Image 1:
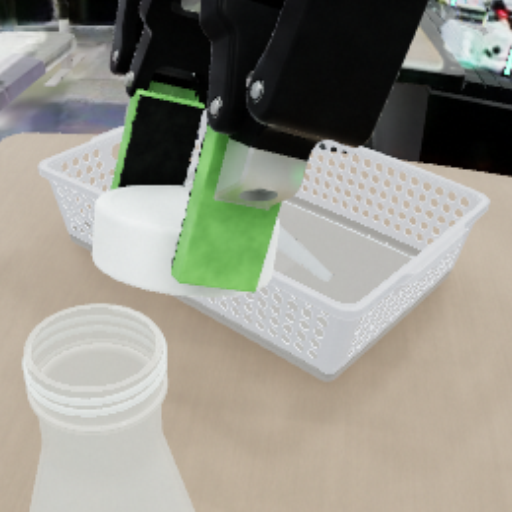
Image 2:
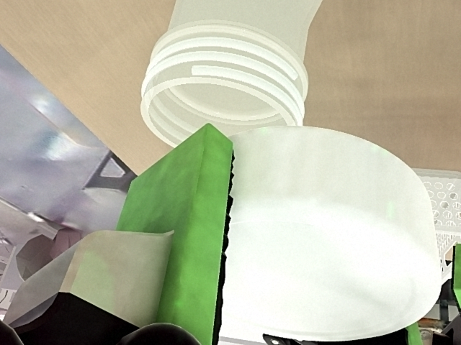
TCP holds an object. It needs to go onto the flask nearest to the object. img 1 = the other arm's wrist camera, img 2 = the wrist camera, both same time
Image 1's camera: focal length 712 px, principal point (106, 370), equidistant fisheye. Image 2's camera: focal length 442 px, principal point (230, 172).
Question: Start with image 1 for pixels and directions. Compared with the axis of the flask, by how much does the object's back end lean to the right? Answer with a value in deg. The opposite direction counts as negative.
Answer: +7

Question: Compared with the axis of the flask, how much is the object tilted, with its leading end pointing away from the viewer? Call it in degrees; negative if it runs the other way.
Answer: -13

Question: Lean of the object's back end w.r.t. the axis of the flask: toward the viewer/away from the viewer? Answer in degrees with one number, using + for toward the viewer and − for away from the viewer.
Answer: -13
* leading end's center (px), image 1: (182, 264)
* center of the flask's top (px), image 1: (93, 343)
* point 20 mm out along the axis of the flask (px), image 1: (88, 293)
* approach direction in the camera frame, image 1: [0.06, 0.75, 0.65]
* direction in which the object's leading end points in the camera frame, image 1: [-0.06, 0.88, 0.47]
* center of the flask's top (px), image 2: (217, 126)
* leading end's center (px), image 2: (298, 213)
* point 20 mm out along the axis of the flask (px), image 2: (204, 189)
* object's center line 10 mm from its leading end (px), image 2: (294, 251)
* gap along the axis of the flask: 28 mm
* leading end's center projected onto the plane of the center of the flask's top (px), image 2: (310, 107)
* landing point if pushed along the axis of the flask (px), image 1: (182, 338)
